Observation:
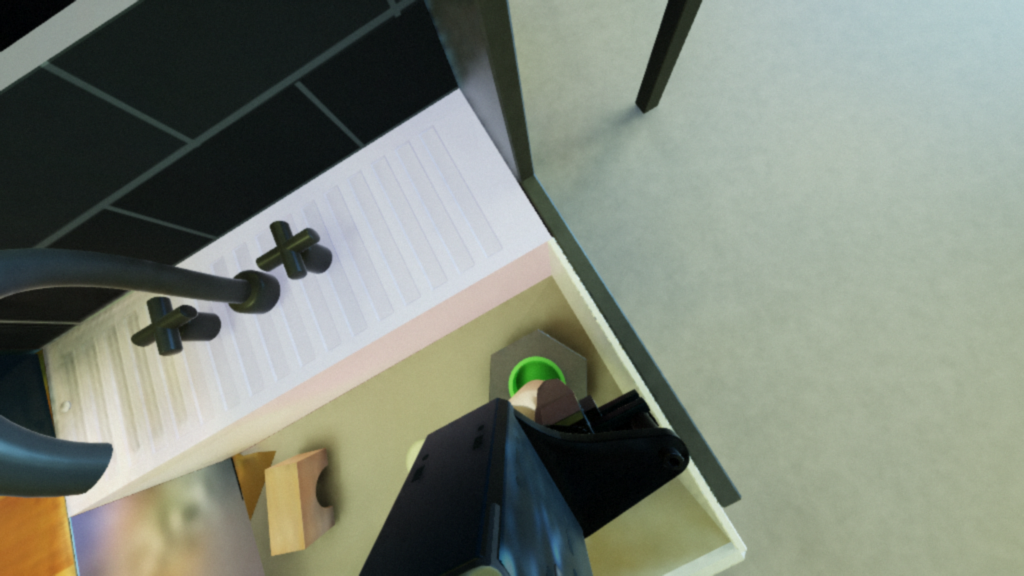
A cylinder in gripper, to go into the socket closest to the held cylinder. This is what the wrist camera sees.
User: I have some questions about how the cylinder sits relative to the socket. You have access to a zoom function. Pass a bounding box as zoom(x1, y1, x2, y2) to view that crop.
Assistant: zoom(490, 340, 620, 470)
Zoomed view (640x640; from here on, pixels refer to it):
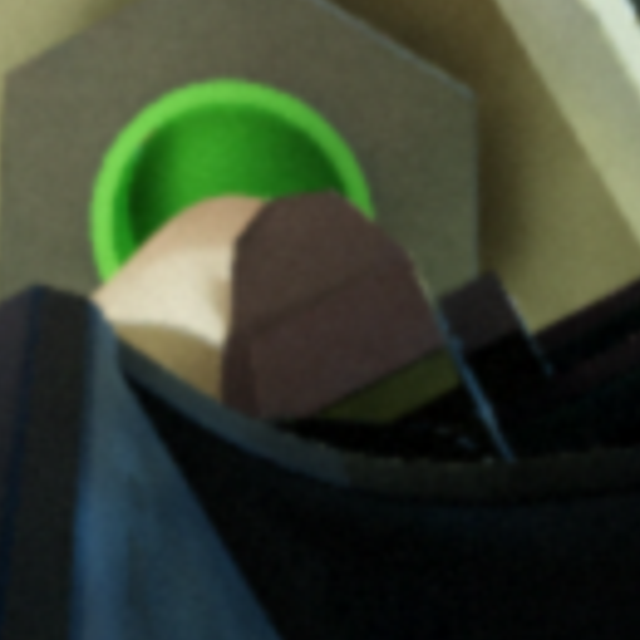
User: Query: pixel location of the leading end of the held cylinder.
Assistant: (238, 302)
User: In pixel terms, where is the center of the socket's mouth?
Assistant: (230, 225)
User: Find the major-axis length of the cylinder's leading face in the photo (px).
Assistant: 220 px
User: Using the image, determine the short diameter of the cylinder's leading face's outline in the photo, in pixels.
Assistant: 203 px
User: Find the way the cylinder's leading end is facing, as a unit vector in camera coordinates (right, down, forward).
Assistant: [0.18, 0.18, 0.97]
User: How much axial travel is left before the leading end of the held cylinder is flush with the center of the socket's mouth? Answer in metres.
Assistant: Hard to tell from nearly end-on: probably 0.0000 to 0.0210 m. A look from the side would settle it.
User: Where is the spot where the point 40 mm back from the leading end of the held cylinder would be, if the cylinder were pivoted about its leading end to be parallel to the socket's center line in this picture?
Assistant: (214, 377)
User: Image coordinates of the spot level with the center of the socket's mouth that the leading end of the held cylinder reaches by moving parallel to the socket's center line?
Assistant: (239, 298)
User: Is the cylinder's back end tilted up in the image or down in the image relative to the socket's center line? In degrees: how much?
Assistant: Up, 1.4 degrees
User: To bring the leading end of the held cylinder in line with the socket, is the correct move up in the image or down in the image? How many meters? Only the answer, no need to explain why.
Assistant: Up, 0.0100 m
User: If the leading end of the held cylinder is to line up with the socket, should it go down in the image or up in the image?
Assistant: Up
